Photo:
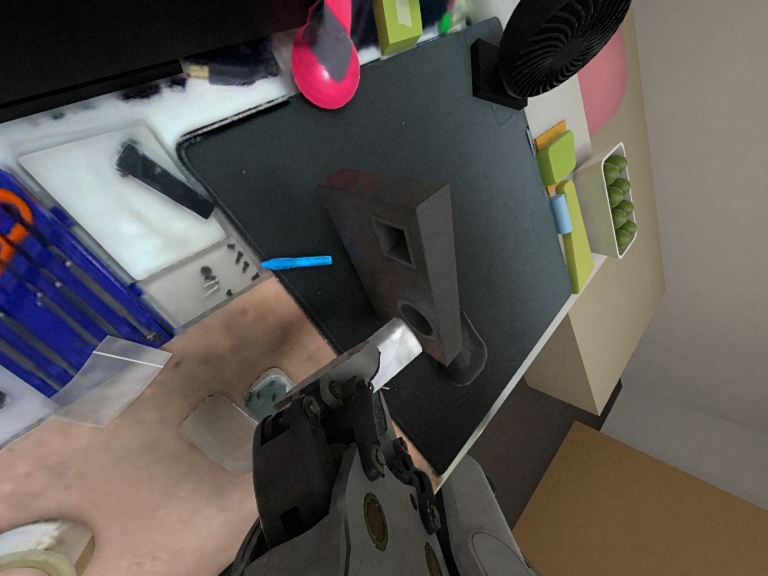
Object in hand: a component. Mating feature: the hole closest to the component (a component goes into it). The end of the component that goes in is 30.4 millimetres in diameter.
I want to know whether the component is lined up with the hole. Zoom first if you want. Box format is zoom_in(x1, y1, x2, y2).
zoom_in(360, 270, 470, 380)
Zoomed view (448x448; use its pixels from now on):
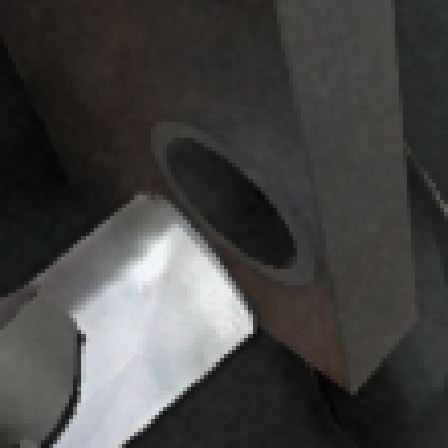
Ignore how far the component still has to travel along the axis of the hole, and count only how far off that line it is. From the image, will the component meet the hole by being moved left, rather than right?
Yes
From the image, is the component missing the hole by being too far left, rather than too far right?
No
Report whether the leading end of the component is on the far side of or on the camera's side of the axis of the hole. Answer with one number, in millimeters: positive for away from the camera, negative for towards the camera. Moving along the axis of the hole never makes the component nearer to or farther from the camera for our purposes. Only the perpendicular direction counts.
-4.1
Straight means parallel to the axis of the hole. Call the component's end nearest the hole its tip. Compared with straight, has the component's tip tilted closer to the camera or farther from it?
Closer to the camera.
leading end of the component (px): (203, 252)
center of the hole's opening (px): (228, 203)
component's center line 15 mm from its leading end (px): (137, 307)
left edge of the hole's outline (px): (166, 142)
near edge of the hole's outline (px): (251, 179)
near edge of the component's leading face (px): (212, 242)
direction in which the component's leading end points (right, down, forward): [0.78, -0.60, 0.18]
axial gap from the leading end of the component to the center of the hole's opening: 11.4 mm
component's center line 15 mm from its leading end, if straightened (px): (144, 312)
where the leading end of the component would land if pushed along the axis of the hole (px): (245, 210)
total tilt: 10°
